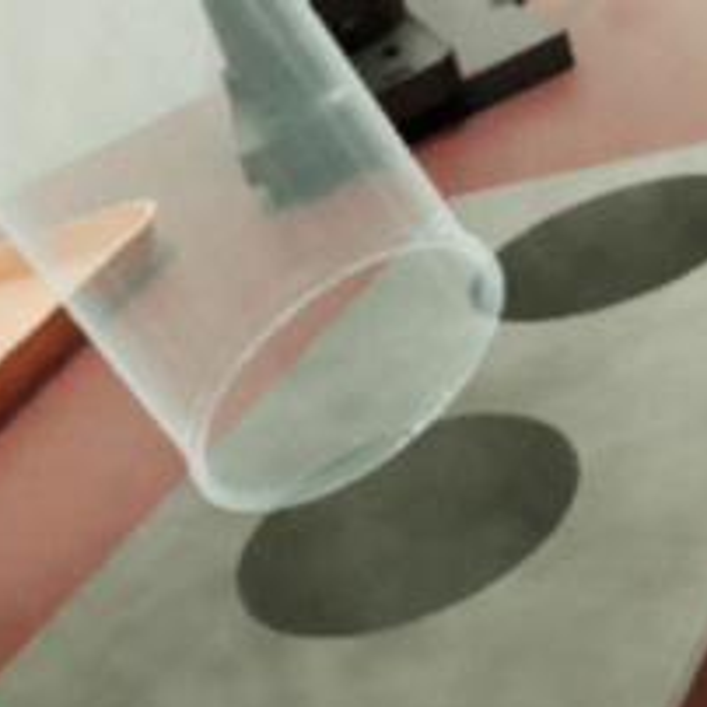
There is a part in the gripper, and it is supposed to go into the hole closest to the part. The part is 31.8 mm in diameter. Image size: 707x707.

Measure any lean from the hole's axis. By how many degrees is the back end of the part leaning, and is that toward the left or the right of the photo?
12°, toward the left.
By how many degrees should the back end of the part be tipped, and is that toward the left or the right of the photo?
12°, toward the right.
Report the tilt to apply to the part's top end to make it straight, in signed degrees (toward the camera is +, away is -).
-7°
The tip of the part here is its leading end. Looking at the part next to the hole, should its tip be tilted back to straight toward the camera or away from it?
Its tip should be tilted back toward the camera.
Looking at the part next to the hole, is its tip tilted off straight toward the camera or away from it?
Its tip is tilted off away from the camera.
